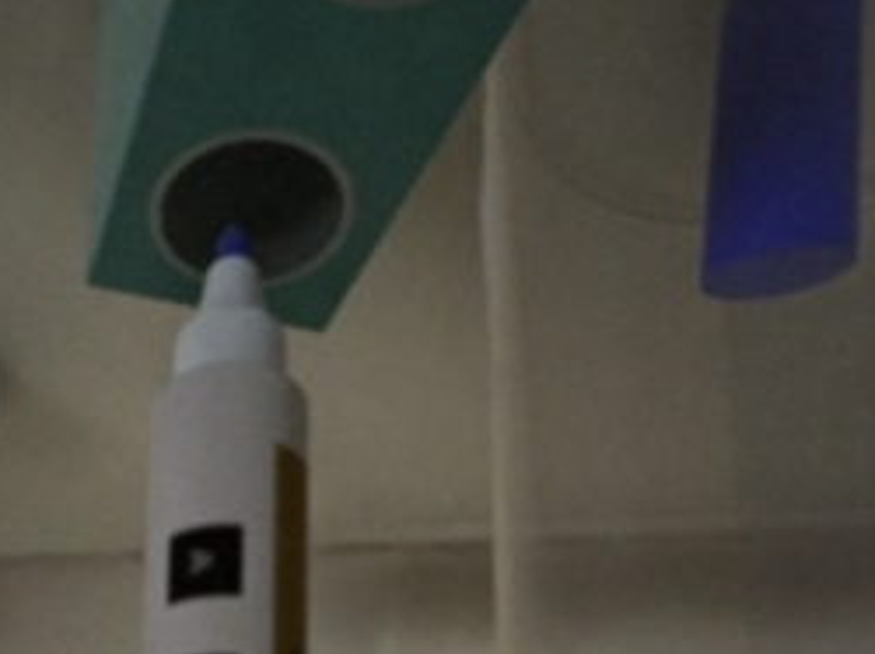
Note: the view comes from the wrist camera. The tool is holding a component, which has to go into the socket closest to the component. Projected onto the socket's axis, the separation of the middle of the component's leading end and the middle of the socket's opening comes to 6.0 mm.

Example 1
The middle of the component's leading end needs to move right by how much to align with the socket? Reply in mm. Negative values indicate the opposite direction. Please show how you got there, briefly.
Leading end at [234, 229], socket at [250, 216]
Gap along the axis ≈ 6.0 mm
Pushed straight in, it lands at [235, 185]
Its miss has a component of 15.8 px left
Scale that way ≈ 8.58 px/mm
Offset = 15.8 / 8.58 = 1.8 mm
Answer: 1.8
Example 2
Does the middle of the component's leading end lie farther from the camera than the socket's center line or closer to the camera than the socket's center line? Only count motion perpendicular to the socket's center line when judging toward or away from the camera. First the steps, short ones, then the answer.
Leading end at [234, 229], socket at [250, 216]
Gap along the axis ≈ 6.0 mm
Pushed straight in, it lands at [235, 185]
Its miss has a component of 31.3 px closer to the camera
Scale that way ≈ 6.73 px/mm
Offset = 31.3 / 6.73 = 4.7 mm
Answer: closer
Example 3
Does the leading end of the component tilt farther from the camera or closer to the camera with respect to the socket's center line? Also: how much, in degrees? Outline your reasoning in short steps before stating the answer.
Leading end at [234, 229]
30 mm back along its center line: [228, 465]
If it were straight, that would be at [226, 465]
The difference has a component of 0.1 px closer to the camera
At about 5.2 px/mm, that's 0.1 / 5.2 = 0.0 mm
Its tail end leans asin(0.0 / 30) = 0° that way
Answer: 0°
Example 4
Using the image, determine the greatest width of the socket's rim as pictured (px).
184
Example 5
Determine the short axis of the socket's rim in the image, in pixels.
140
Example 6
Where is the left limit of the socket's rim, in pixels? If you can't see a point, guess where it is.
[159, 219]
